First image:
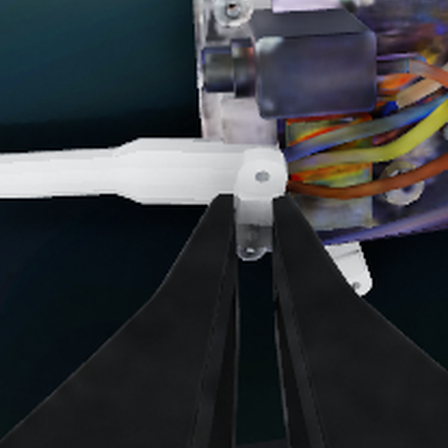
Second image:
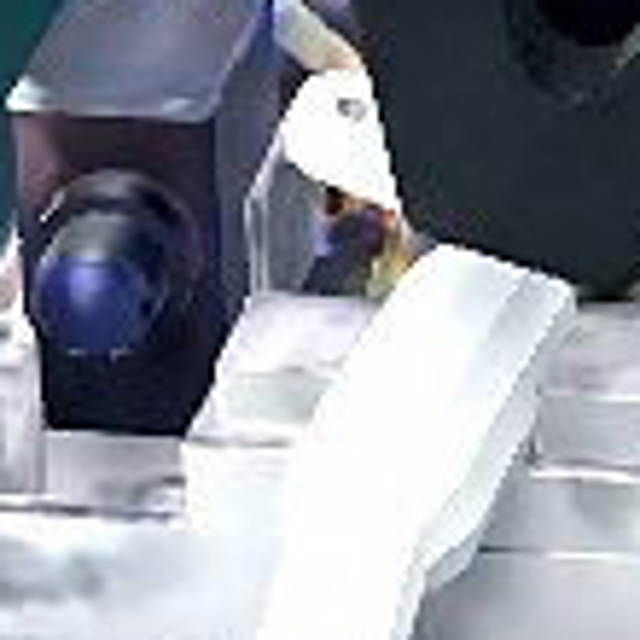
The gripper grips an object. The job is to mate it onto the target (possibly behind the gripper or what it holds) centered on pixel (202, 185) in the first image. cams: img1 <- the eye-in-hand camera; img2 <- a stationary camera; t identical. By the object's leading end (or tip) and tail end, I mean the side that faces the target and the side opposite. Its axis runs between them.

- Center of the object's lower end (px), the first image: [256, 195]
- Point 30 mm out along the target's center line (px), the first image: [207, 284]
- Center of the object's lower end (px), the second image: [448, 192]
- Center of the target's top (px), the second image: [424, 338]
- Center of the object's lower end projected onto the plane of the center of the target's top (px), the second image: [451, 268]
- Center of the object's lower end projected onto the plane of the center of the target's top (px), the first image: [254, 181]
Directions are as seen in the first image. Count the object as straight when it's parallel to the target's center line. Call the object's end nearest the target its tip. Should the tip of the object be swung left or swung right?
It should be swung left.
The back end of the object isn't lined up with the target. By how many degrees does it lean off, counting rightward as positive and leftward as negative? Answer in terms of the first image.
-6°
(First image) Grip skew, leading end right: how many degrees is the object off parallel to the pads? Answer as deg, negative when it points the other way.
0
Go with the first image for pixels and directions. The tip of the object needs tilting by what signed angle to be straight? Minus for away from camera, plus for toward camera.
-16°
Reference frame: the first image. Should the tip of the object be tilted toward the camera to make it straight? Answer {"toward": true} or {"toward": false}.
{"toward": false}
